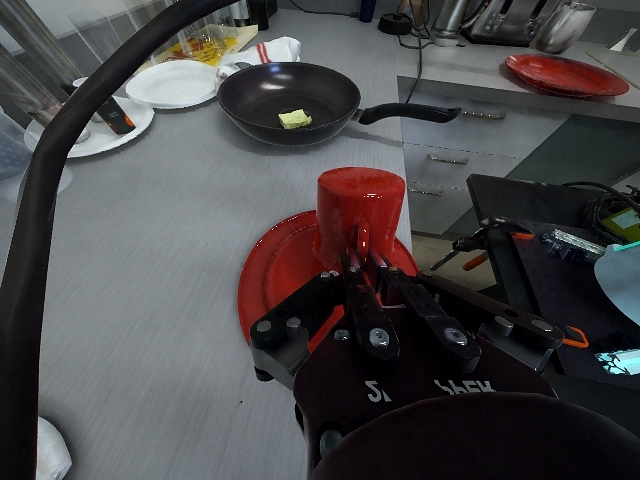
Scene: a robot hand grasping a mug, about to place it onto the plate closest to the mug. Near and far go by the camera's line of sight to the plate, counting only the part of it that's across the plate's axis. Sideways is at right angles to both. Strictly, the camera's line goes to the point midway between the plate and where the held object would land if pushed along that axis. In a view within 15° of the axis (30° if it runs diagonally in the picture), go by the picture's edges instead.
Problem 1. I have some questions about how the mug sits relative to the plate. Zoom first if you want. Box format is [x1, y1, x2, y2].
[180, 140, 470, 430]
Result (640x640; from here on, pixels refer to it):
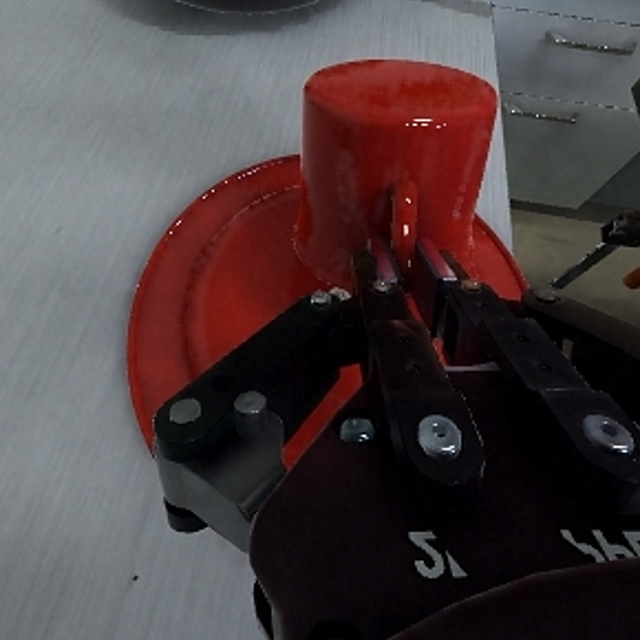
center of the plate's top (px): (341, 303)
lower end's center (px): (380, 238)
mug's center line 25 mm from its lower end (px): (385, 197)
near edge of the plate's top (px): (294, 427)
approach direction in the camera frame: [-0.04, 0.50, 0.86]

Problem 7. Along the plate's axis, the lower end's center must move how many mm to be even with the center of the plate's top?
Can't tell exactly at this size: roughly 37 to 64 mm. A closer look would settle it.
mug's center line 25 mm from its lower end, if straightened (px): (390, 213)
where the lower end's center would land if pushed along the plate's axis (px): (366, 273)

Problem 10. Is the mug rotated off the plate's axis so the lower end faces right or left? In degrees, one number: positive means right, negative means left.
11

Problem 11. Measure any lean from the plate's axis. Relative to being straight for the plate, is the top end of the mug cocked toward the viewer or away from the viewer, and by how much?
Away from the viewer, 23°

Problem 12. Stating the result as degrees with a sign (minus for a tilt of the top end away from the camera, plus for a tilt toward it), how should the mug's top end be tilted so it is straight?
+23°

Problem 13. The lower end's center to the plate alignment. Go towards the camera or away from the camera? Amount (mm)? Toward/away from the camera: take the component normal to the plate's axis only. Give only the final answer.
24.1 mm towards
